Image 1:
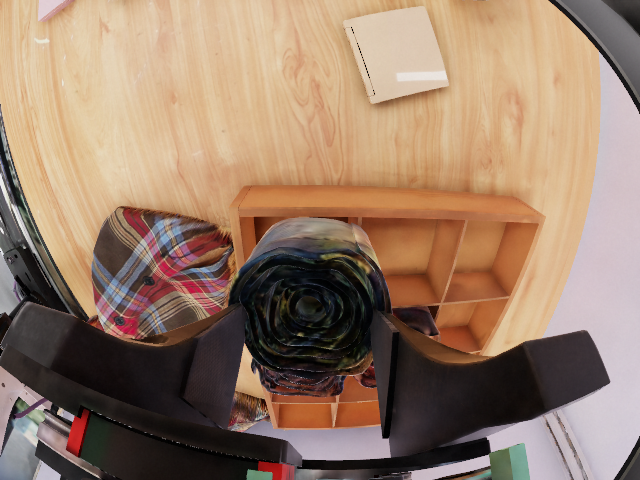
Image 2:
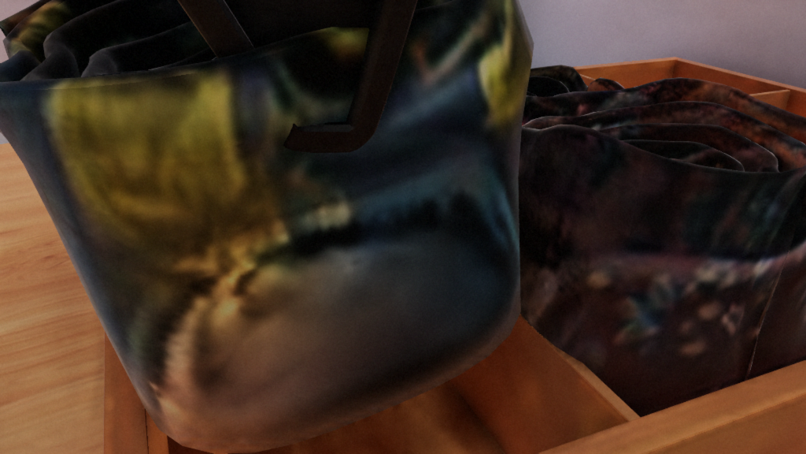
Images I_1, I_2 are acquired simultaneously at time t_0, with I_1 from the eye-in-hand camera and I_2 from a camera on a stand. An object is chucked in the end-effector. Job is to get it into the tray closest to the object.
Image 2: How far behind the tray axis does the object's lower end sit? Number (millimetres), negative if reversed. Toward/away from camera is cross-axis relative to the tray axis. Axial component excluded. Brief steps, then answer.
Image 2: leading end at (317, 283), tray at (348, 349)
Image 1: leading end at (315, 272), tray at (299, 267)
Let g be the gap along the axis, d the offset away from image 2's camera, and s the offset to the right in image 2
s ≈ -5.8 mm
In image 2 it looks 14.6 mm out along the axis: 0.8 g + 0.6 d + 0.02 s = 14.6
In image 1 it looks 11.8 mm across the axis (right is positive): 0.98 d - 0.2 s = 11.8
Solving: g = 10.3 mm, d = 10.9 mm
So: +10.9
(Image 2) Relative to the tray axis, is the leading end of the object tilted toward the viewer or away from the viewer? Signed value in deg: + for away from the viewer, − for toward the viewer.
+7
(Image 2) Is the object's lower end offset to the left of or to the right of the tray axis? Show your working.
Leading end at (317, 283), tray at (348, 349)
Gap along the axis ≈ 10.3 mm
Pushed straight in, it lands at (320, 322)
Its miss has a component of 26.6 px to the left
Scale that way ≈ 4.59 px/mm
Offset = 26.6 / 4.59 = 5.8 mm
So: Left
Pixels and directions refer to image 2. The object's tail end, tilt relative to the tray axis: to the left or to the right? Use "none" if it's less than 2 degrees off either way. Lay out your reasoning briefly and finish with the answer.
Leading end at (317, 283)
50 mm back along its center line: (262, 61)
If it were straight, that would be at (302, 49)
The difference has a component of 39.2 px to the left
At about 5.65 px/mm, that's 39.2 / 5.65 = 6.9 mm
Its tail end leans asin(6.9 / 50) = 8° that way, so its leading end points to the right
So: Left
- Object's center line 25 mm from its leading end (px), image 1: (313, 289)
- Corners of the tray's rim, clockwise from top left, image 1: (239, 216), (358, 216), (349, 307), (251, 307)
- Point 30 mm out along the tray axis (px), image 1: (297, 293)
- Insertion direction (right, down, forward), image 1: [-0.03, -0.48, 0.88]
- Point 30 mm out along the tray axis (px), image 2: (343, 222)
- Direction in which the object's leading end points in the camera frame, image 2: [0.12, 0.83, 0.55]
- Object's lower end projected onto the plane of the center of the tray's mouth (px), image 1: (315, 264)
